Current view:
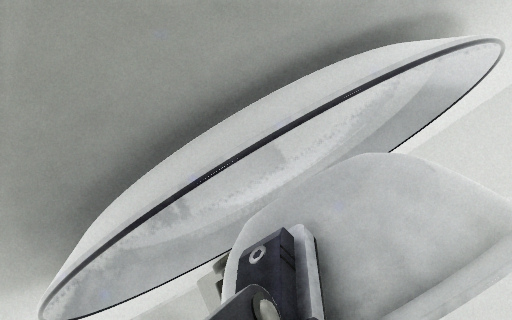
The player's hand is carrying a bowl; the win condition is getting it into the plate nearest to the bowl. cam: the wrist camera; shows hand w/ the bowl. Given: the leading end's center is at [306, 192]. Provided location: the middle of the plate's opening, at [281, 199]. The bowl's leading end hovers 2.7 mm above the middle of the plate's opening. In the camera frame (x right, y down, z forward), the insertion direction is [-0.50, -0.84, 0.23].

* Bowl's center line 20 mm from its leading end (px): [331, 233]
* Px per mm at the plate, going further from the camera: 0.3
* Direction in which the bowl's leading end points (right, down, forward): [-0.49, -0.84, 0.24]
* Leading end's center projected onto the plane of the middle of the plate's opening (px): [303, 186]
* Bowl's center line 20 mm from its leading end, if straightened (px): [332, 233]

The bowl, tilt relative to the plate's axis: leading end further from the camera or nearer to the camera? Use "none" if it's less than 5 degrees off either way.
none

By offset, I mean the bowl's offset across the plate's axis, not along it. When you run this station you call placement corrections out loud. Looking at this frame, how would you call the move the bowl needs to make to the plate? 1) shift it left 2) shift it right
1

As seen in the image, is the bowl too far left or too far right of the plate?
Too far right

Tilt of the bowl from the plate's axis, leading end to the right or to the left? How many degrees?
1 degree right

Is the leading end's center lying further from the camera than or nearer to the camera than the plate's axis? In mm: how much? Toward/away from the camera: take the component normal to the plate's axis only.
Hard to tell from this view: somewhere between 6.0 mm nearer and 9.0 mm further. I'd look again from closer, or from another side.
